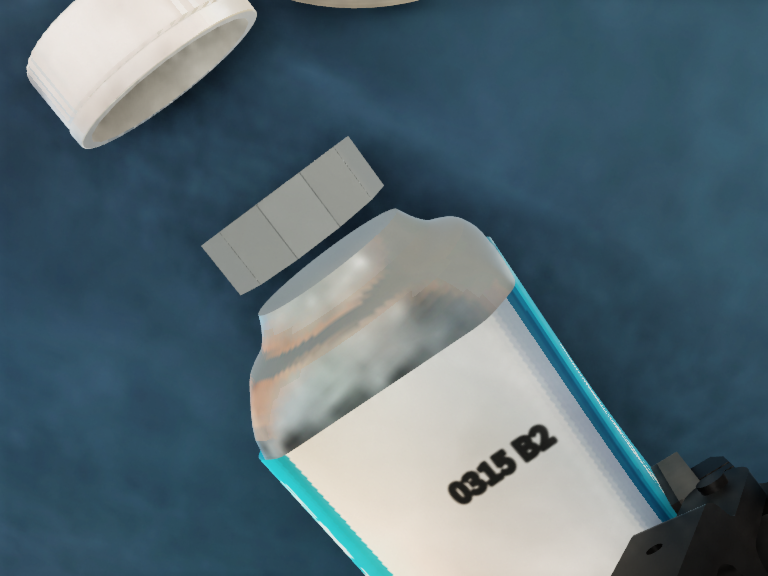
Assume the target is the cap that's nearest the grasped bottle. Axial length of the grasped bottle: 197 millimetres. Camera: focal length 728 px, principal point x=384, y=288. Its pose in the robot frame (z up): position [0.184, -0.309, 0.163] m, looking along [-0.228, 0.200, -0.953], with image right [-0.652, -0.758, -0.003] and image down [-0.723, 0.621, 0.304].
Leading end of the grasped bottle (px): x=274, y=190
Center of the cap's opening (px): x=171, y=81
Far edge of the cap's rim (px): x=181, y=92
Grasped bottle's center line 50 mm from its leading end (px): x=431, y=394
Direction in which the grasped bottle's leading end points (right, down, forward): [-0.59, -0.78, -0.20]
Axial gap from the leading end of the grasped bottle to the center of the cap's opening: 26 mm
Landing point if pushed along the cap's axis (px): x=178, y=72

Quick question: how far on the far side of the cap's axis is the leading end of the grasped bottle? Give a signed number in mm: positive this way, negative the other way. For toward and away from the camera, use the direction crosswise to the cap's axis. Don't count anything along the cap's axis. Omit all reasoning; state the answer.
-3

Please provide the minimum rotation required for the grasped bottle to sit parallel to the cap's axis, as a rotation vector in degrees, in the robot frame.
[0, -1, 1]

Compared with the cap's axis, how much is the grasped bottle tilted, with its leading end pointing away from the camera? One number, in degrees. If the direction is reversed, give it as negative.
1

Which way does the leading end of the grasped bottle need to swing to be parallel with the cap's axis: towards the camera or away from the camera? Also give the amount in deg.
Towards, 1°

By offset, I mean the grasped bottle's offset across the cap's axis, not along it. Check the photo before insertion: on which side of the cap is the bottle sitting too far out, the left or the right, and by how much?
The right, 2 mm

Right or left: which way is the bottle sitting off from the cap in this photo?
right

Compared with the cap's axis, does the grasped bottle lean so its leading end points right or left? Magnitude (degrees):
Right, 1°

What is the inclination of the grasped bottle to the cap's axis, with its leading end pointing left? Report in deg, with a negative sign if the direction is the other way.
-1

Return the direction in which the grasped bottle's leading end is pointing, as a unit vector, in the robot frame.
[1.00, -0.07, -0.05]
